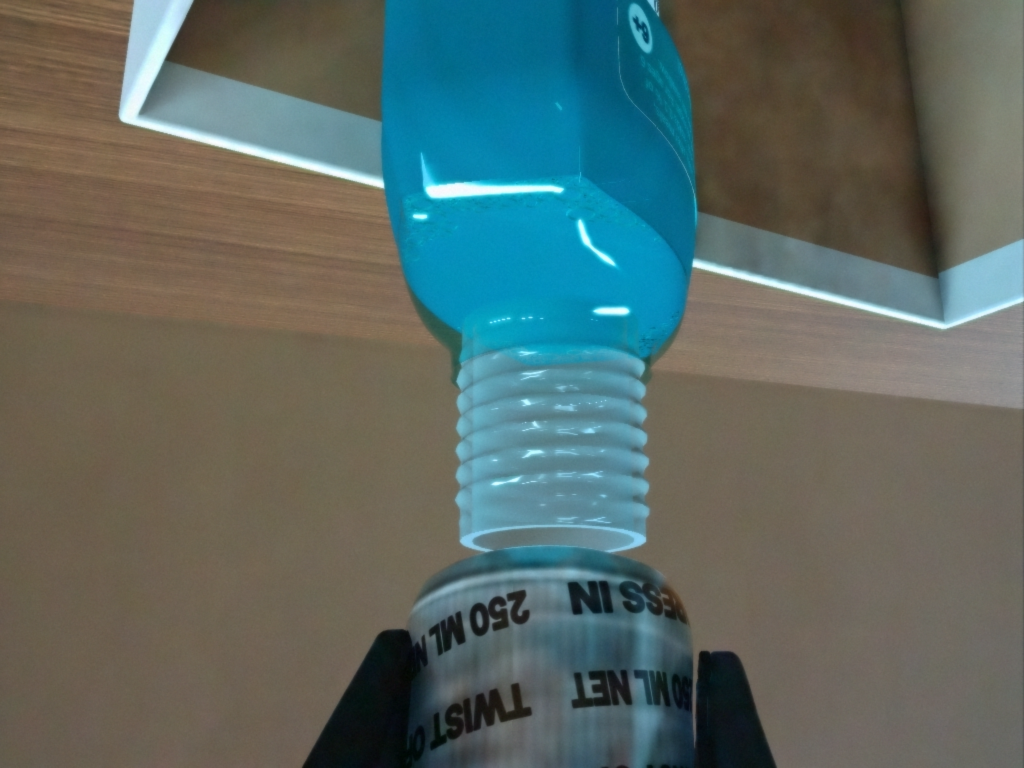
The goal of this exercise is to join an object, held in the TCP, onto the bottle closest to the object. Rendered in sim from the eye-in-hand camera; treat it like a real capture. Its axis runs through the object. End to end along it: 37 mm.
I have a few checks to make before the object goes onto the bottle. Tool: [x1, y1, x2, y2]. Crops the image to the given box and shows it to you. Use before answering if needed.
[350, 398, 720, 768]
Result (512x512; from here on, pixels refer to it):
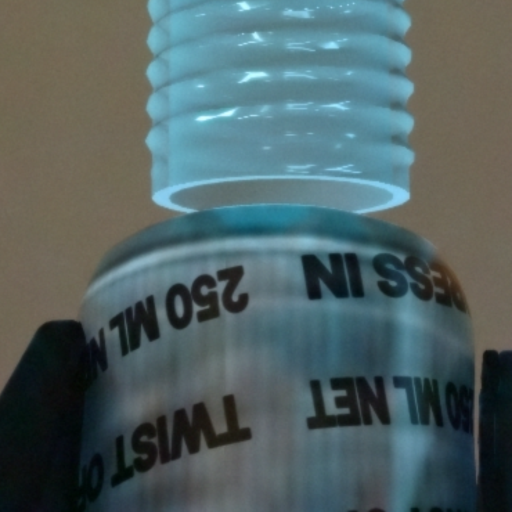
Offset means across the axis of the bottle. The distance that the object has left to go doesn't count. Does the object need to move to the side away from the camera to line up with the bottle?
Yes
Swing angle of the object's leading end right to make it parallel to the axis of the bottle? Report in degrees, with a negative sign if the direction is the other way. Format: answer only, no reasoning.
-0.3
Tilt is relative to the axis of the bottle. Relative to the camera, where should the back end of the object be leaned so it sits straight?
Away from the camera
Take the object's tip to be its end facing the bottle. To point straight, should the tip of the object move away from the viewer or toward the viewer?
toward
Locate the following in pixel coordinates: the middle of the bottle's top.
(281, 198)
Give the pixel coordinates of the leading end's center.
(273, 277)
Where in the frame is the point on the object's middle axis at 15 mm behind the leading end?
(274, 453)
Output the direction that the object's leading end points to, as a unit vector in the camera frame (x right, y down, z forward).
[0.01, -0.83, 0.55]
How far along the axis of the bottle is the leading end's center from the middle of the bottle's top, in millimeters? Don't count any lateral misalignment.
8.0 mm
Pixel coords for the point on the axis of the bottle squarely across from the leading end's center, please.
(282, 287)
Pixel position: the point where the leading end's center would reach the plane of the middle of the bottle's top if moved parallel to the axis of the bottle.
(272, 184)
